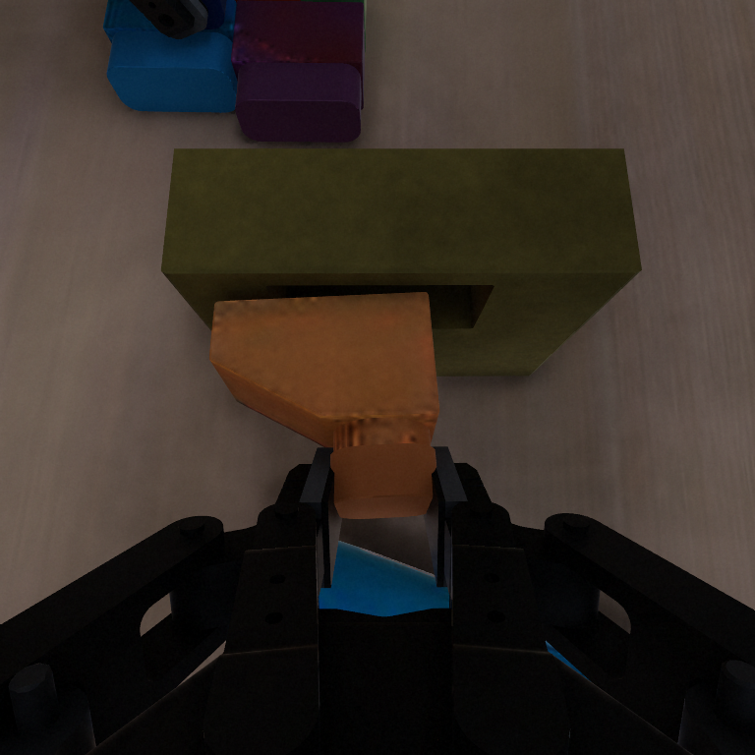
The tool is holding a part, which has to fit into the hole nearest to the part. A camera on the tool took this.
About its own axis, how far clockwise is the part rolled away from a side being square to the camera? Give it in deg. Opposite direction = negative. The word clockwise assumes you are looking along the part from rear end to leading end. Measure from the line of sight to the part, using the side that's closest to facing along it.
-5
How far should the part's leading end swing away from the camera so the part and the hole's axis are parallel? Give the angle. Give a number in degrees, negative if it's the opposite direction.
-10
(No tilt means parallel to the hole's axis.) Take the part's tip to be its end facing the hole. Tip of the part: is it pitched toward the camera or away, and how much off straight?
Away, 10°
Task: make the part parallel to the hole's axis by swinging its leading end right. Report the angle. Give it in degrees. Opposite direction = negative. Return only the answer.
2
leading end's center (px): (326, 323)
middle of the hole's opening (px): (379, 309)
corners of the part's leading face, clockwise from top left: (213, 299), (428, 290), (421, 343), (239, 351)
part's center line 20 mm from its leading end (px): (327, 382)
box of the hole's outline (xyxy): [265, 285, 495, 329]
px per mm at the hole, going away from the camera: 1.2
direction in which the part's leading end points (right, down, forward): [-0.05, -0.91, 0.42]
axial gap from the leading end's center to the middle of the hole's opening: 5 mm
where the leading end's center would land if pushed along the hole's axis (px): (326, 308)
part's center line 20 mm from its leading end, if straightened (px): (325, 385)
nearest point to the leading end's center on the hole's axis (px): (379, 324)
